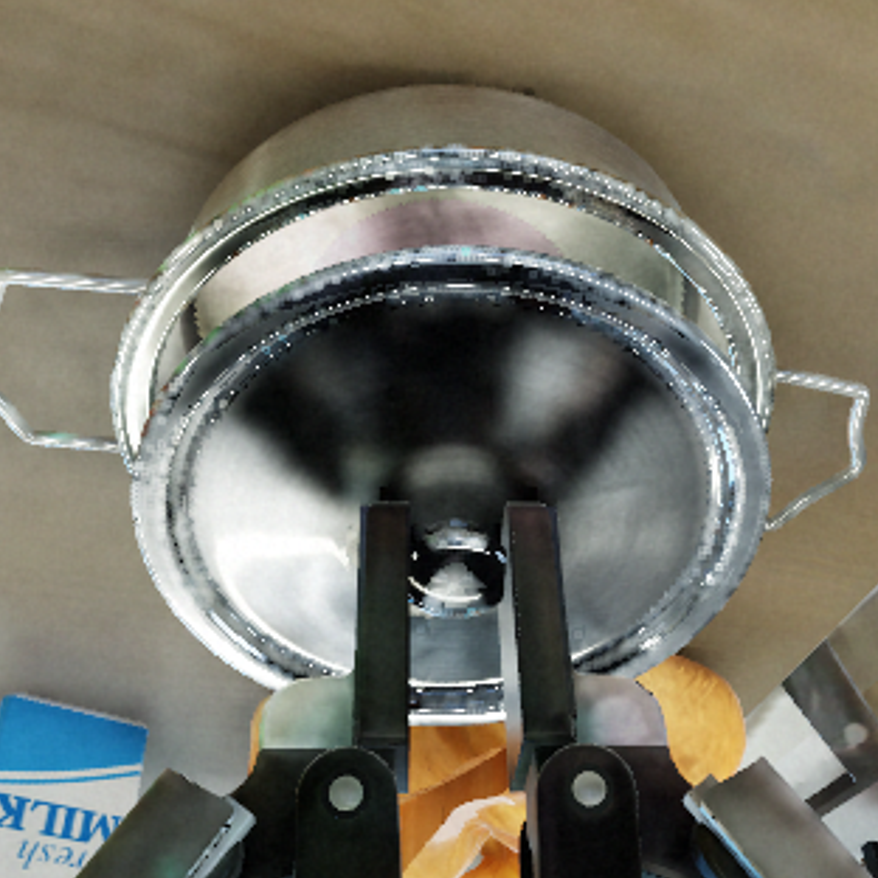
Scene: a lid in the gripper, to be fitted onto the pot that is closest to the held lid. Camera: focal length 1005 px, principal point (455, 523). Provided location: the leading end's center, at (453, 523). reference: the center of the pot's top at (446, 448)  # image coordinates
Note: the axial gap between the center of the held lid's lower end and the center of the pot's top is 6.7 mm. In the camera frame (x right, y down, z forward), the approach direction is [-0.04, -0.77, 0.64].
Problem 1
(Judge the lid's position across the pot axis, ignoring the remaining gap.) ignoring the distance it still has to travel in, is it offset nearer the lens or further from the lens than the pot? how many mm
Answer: further from the lens, 10.3 mm
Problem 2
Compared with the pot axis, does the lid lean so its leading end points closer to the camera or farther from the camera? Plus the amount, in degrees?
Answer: 7.7° farther
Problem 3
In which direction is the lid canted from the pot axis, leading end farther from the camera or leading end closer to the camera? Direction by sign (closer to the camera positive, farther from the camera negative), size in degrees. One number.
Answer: -7.7
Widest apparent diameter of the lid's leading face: 549 px
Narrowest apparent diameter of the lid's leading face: 410 px
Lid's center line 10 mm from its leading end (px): (455, 568)
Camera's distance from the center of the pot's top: 15.6 cm
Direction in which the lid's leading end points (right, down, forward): [-0.04, -0.68, 0.73]
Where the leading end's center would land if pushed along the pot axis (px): (451, 492)
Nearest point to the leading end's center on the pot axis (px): (448, 480)
